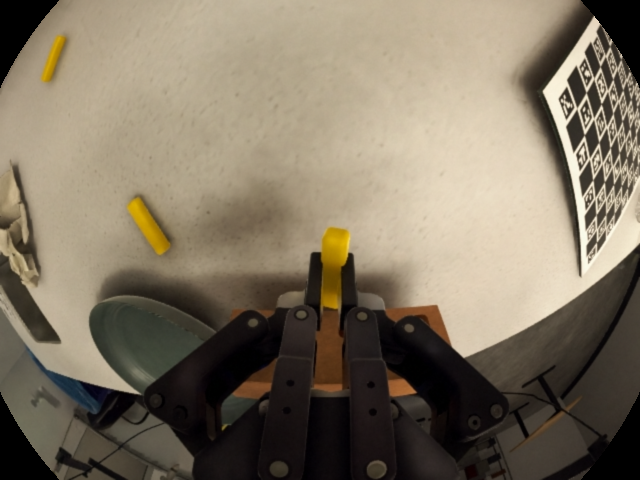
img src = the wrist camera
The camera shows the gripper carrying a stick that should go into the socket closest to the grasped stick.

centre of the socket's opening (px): (349, 328)
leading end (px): (331, 301)
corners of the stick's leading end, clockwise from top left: (325, 292), (342, 296), (338, 311), (320, 306)
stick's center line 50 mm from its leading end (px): (336, 237)
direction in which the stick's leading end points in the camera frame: [-0.01, 0.78, 0.63]
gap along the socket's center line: 20.4 mm
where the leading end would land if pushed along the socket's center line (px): (330, 319)
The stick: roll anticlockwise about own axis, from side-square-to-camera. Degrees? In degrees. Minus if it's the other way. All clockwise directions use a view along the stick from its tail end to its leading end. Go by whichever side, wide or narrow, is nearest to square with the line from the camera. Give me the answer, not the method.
-11
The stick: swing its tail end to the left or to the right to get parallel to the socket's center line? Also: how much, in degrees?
left, 1 degree
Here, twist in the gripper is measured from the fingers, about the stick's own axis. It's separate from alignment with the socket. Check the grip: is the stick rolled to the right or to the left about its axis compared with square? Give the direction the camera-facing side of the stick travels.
left
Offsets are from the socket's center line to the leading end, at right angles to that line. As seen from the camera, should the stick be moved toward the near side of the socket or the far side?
near
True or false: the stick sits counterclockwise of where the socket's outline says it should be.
False.
